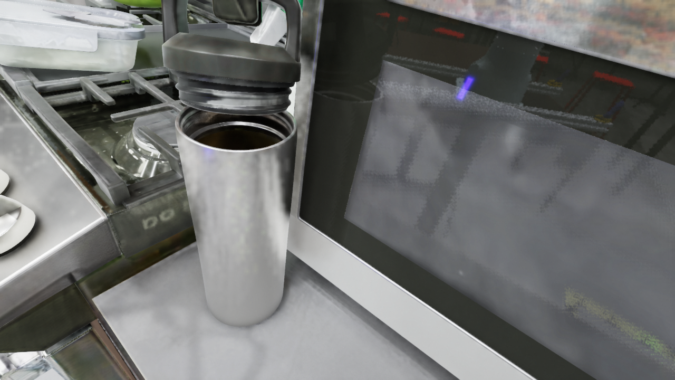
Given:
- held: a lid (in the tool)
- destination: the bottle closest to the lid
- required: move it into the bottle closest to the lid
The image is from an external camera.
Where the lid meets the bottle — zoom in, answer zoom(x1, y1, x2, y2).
zoom(150, 0, 350, 200)
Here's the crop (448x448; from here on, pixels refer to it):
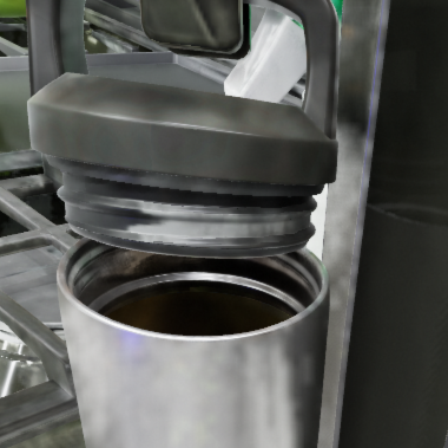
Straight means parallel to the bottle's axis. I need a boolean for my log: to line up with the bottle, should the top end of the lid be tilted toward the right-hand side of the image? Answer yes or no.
no
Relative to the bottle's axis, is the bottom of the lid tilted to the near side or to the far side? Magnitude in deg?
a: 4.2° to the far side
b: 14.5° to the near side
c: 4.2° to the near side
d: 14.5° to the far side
b
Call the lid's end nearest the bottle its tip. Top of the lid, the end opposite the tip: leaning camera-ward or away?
Away
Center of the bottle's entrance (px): (199, 269)
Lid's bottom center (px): (194, 236)
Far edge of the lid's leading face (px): (193, 218)
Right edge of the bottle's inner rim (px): (321, 272)
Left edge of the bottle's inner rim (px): (62, 266)
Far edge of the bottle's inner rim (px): (196, 218)
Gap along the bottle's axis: 9.8 mm
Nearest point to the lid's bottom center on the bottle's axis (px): (198, 237)
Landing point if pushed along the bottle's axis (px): (196, 268)
